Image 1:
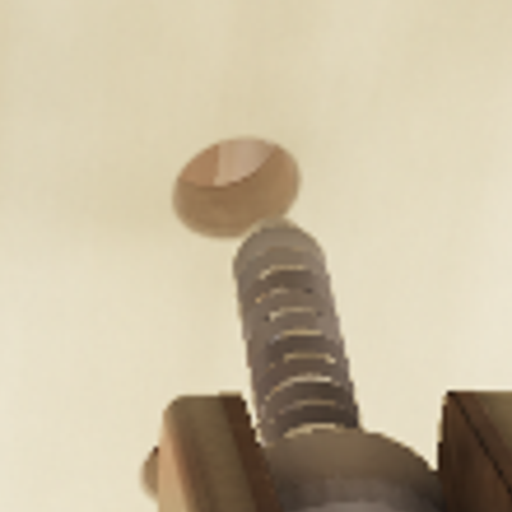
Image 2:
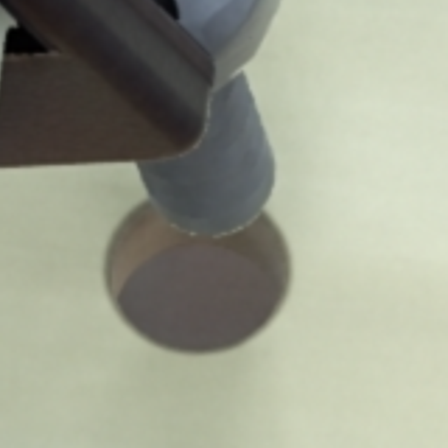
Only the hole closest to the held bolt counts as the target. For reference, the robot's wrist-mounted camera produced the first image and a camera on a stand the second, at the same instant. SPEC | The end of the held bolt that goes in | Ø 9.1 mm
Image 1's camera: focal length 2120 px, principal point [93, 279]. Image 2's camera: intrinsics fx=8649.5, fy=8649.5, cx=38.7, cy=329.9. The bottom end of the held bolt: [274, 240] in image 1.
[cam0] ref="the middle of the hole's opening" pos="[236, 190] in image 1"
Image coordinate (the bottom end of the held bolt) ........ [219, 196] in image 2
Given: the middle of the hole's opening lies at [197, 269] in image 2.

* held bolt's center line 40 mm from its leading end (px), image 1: [324, 505]
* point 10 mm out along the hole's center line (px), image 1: [258, 254]
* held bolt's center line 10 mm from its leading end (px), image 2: [200, 147]
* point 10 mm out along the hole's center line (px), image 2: [197, 205]
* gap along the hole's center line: 6.6 mm
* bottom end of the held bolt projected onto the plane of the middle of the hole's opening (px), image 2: [219, 239]
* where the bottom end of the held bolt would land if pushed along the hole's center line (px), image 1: [259, 198]
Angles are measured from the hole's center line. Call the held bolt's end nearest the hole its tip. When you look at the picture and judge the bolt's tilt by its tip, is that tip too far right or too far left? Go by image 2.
The tip is too far right.
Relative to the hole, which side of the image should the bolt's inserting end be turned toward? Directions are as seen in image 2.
Left
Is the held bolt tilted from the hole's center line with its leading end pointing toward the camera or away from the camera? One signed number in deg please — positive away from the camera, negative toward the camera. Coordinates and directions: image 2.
+7
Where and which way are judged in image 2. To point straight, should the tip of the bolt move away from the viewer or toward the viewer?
toward
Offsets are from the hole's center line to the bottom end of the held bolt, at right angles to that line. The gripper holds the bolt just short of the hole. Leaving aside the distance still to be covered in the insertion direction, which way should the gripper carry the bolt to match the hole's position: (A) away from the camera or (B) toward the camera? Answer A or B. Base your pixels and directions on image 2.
B
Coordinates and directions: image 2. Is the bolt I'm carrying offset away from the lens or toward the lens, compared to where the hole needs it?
It's offset away from the lens.
